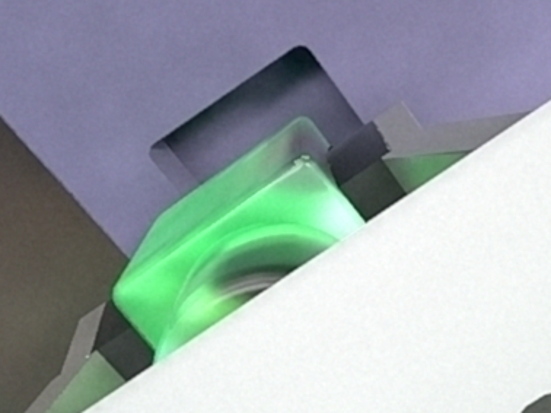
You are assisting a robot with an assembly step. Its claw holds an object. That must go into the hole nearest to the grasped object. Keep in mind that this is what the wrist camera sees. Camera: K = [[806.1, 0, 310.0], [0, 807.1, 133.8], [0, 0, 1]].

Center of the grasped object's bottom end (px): (284, 238)
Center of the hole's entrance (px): (279, 169)
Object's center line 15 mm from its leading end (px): (283, 268)
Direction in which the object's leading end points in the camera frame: [-0.02, -0.18, 0.98]
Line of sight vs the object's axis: 18 degrees
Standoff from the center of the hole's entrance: 6 mm
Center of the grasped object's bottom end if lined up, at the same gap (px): (281, 183)
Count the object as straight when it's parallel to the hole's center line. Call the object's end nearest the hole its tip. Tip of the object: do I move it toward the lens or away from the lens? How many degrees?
Toward the lens, 10°
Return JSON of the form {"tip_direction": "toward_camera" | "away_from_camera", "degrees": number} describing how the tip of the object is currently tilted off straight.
{"tip_direction": "away_from_camera", "degrees": 10}
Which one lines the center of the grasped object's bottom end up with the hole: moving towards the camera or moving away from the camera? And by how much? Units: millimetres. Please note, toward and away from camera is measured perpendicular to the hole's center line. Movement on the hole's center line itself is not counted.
Towards, 10 mm
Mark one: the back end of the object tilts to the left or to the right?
left
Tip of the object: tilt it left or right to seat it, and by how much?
Left by 3°
